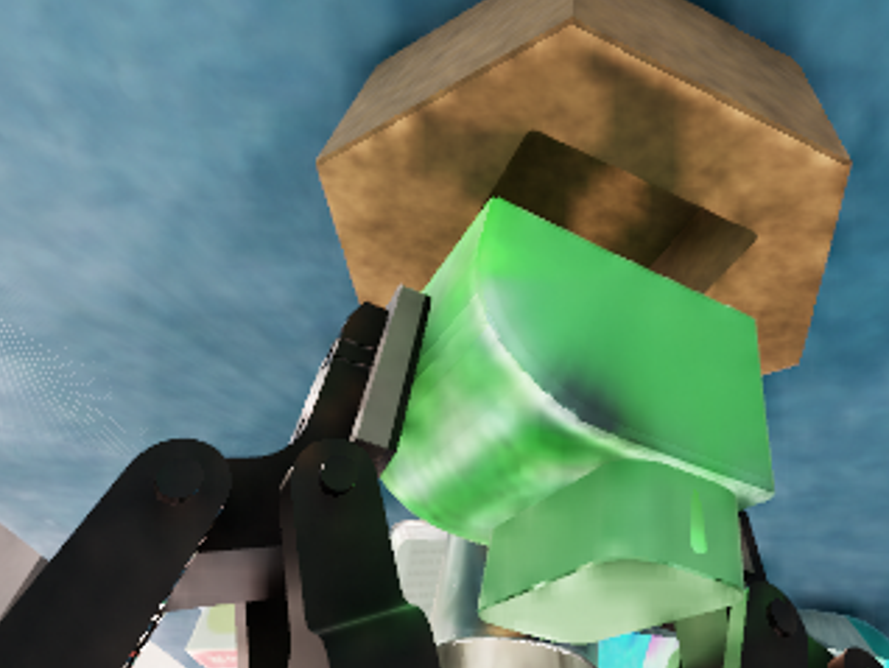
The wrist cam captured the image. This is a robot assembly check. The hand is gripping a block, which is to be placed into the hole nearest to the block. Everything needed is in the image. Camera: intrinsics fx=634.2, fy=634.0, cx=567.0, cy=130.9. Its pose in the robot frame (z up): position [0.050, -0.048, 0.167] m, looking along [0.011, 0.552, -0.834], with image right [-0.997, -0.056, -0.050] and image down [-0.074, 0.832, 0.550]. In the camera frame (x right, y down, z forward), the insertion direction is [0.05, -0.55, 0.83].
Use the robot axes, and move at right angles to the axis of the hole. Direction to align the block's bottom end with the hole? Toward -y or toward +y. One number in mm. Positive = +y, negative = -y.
+3.3

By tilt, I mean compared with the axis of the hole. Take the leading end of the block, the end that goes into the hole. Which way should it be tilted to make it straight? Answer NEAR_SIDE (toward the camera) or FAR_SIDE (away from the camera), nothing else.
FAR_SIDE

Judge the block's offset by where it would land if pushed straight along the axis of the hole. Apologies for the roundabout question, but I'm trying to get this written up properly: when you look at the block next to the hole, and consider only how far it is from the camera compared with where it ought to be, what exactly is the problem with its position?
It's too close to the camera

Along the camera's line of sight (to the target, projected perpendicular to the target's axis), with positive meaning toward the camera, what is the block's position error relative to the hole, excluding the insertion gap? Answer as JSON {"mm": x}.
{"mm": 3.3}

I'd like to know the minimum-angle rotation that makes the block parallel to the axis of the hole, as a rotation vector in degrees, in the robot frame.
[7, -3, 0]

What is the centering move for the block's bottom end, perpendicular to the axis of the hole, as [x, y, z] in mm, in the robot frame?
[-5.9, 3.3, 0.0]

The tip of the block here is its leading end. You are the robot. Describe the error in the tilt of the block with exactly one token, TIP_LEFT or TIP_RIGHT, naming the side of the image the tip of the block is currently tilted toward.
TIP_RIGHT

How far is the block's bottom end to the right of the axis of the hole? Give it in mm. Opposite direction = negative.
-5.9

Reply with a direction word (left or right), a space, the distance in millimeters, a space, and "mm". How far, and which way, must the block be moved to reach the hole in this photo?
right 5.9 mm

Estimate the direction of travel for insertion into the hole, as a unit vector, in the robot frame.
[0.00, 0.00, -1.00]

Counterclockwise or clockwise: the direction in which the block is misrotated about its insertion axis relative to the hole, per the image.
clockwise

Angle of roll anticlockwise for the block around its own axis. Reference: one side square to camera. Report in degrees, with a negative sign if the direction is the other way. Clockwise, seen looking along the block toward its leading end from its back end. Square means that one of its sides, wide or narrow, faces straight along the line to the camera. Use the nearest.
-25
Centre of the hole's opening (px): (580, 274)
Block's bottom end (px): (552, 331)
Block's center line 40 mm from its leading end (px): (524, 526)
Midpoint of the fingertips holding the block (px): (540, 382)
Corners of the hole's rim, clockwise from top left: (530, 127), (761, 235), (617, 383), (420, 308)
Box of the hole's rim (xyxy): [420, 127, 761, 383]
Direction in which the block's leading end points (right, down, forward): [0.11, -0.64, 0.76]
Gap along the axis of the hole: 21.6 mm
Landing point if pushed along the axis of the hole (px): (558, 263)
